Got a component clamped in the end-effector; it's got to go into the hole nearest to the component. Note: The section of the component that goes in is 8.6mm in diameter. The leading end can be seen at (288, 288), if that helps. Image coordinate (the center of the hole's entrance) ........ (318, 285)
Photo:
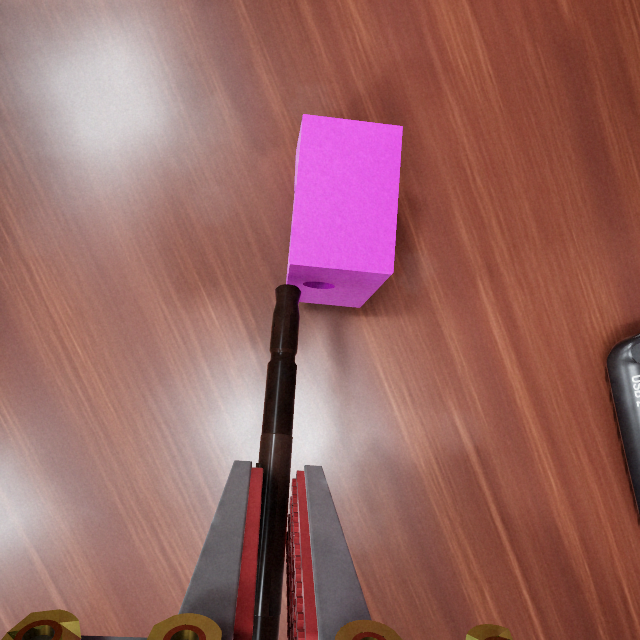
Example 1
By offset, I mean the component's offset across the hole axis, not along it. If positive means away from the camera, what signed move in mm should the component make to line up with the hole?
+6.9 mm
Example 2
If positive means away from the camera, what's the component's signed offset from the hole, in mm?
-6.9 mm
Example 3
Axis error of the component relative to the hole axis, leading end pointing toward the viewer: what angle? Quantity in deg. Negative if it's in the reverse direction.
-11
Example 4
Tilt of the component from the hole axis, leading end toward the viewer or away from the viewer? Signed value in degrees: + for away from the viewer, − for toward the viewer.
11
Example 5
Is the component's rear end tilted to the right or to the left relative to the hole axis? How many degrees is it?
Right, 1 degree
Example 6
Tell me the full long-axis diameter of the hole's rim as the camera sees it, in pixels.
32 px
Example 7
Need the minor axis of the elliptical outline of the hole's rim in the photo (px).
7 px
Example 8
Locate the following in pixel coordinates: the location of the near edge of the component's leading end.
(288, 283)
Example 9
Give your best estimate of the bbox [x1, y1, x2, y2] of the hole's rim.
[302, 281, 334, 288]
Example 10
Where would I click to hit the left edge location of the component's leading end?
(274, 287)
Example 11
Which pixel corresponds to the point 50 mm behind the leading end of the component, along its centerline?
(275, 456)
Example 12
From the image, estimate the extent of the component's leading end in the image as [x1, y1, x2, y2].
[274, 283, 301, 293]
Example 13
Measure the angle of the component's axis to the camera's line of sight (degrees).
67 degrees
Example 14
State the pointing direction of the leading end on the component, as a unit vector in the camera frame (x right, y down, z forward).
[0.05, -0.94, 0.33]
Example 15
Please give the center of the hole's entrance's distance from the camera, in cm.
17.4 cm
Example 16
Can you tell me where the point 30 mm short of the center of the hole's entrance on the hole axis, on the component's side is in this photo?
(310, 379)
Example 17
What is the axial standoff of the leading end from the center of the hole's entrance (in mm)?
3.4 mm
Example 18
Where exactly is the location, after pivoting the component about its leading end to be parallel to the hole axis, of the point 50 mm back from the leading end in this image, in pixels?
(272, 456)
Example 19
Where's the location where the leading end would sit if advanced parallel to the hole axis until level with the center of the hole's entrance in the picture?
(289, 277)
